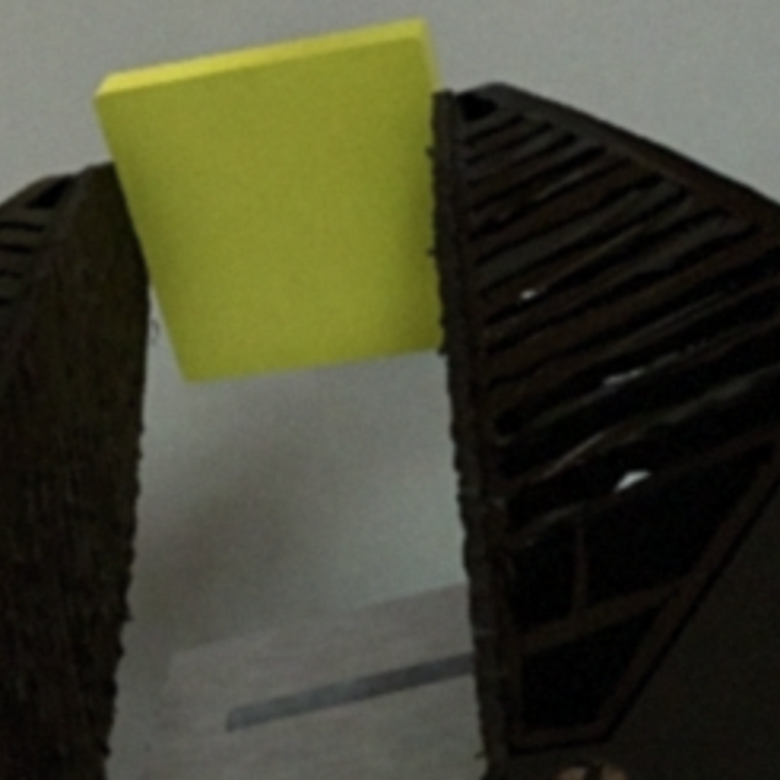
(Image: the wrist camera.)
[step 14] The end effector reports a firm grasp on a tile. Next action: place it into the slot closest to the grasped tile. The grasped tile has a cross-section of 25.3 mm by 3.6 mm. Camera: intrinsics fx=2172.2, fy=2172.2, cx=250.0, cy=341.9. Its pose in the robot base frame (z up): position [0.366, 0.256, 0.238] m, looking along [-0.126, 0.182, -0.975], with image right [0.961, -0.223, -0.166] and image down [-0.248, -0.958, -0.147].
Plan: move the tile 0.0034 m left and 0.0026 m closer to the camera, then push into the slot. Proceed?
No. Tilt the tile's rear end 15° farther from the camera, pivoting on its leading end. Turn it 12° counterclockwise, as seen from its rear end. Then make that move, and slide it straight in.

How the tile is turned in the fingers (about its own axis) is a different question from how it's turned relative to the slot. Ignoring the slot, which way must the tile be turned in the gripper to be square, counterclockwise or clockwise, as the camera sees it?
It must be turned counterclockwise in the gripper.

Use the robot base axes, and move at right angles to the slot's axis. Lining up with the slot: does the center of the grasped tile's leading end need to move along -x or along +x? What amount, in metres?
-x, 0.0031 m

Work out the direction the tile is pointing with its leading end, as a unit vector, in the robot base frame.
[-0.02, -0.80, -0.60]

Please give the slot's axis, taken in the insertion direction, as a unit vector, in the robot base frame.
[0.00, -0.93, -0.37]

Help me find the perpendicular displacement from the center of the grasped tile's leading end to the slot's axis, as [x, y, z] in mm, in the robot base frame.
[-3.1, -1.1, 2.7]

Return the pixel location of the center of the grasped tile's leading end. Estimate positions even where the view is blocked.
(339, 351)

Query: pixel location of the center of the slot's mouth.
(387, 682)

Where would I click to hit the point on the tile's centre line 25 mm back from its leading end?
(256, 60)

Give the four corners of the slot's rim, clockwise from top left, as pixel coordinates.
(229, 709), (548, 632), (552, 654), (224, 732)

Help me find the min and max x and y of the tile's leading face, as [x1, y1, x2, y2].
[184, 318, 499, 384]

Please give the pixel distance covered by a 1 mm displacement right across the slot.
12.5

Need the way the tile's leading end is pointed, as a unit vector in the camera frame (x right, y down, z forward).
[0.26, 0.86, 0.44]

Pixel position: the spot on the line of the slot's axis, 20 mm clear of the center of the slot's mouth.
(321, 448)

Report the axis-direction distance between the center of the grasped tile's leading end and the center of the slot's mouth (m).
0.0265 m

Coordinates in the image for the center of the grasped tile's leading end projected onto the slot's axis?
(299, 370)

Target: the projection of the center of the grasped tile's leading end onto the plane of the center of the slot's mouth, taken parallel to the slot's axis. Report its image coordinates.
(425, 660)
